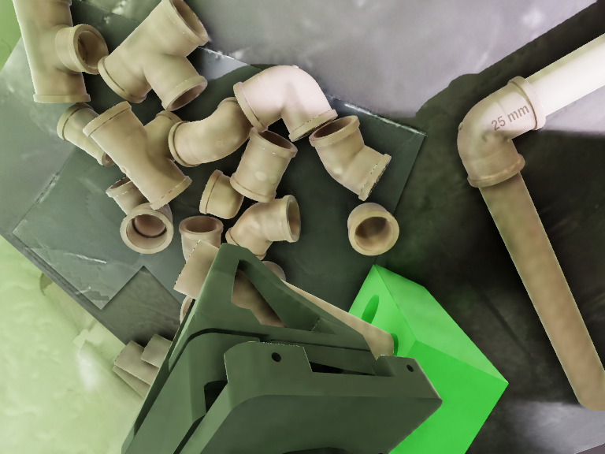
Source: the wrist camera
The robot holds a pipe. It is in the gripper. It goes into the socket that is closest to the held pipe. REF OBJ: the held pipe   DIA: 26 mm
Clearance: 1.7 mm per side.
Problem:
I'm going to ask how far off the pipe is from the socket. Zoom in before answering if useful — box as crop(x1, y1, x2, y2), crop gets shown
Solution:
crop(210, 204, 460, 454)
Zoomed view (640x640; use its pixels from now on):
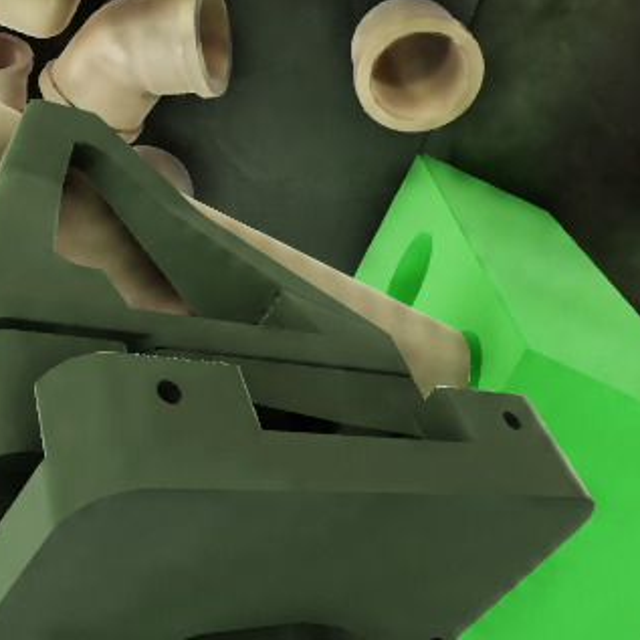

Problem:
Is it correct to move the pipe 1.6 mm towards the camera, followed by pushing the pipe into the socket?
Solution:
No. Swing the pipe's rear end 9.4 degrees away from the camera, pivoting on its leading end. Then make that move, and guide it straight in.
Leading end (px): (432, 390)
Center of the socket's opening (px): (445, 398)
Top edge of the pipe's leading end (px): (455, 330)
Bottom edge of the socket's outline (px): (418, 469)
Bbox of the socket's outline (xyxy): [411, 330, 481, 471]
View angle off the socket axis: 69.8 degrees
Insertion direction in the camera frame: [0.90, 0.43, 0.01]
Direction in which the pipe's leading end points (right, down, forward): [0.87, 0.46, 0.17]
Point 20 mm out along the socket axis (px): (356, 357)
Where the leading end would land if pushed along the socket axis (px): (443, 395)
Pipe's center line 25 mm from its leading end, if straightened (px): (322, 338)
